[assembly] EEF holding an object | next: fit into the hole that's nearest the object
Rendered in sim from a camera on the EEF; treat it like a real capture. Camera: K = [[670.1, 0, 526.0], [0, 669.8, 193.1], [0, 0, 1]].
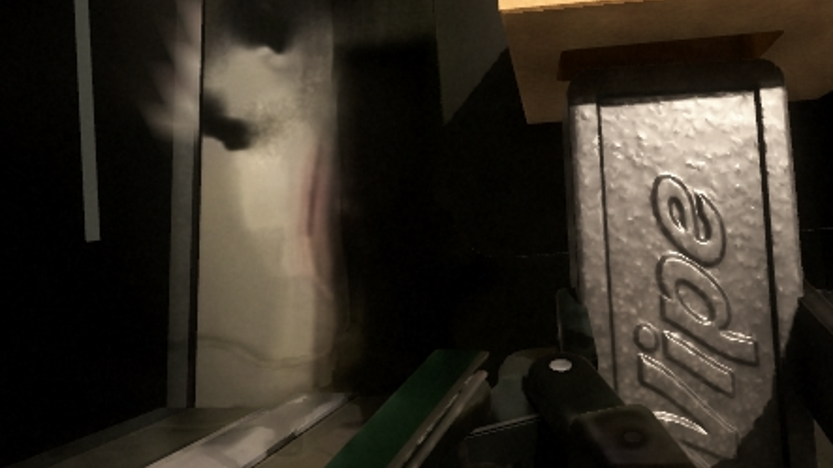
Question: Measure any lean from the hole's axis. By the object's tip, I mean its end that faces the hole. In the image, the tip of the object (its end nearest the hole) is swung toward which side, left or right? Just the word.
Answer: right
